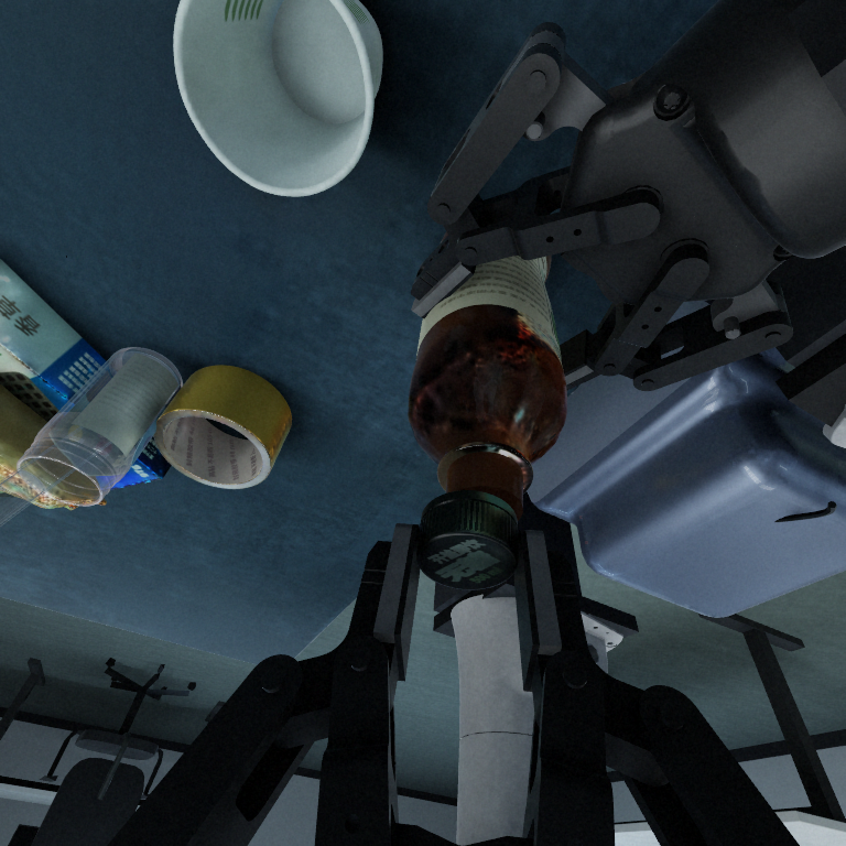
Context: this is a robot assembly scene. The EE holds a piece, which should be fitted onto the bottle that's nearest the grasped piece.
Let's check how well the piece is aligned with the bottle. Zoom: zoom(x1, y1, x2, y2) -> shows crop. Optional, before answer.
zoom(370, 410, 580, 620)
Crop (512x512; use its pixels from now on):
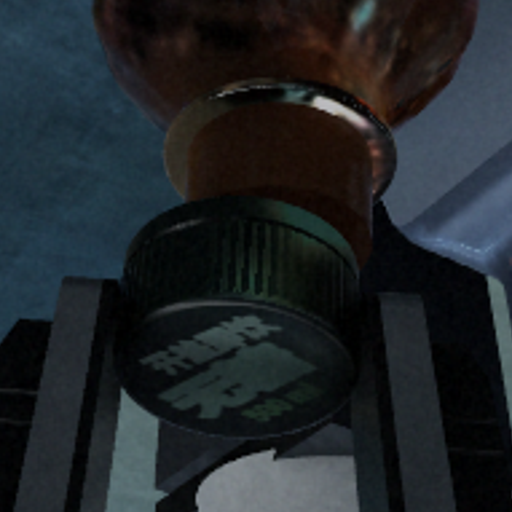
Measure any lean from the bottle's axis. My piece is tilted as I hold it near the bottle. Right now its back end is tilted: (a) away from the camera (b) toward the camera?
b
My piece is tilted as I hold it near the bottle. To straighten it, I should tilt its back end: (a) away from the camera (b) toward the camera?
a
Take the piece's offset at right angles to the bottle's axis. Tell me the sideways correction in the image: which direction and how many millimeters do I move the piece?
Right, 5 mm
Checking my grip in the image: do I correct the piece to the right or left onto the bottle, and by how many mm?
Right, 5 mm
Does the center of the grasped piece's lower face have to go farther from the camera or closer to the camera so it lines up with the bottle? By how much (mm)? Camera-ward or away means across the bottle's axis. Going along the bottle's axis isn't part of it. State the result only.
Closer, 2 mm
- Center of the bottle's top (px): [276, 245]
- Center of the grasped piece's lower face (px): [239, 272]
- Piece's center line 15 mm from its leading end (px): [237, 370]
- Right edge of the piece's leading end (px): [358, 276]
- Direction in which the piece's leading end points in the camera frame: [0.09, -0.64, 0.76]
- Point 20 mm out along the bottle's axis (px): [277, 382]
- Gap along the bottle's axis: 3 mm
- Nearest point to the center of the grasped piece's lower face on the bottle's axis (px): [276, 265]
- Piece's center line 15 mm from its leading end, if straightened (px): [237, 375]
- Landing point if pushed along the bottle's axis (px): [240, 252]
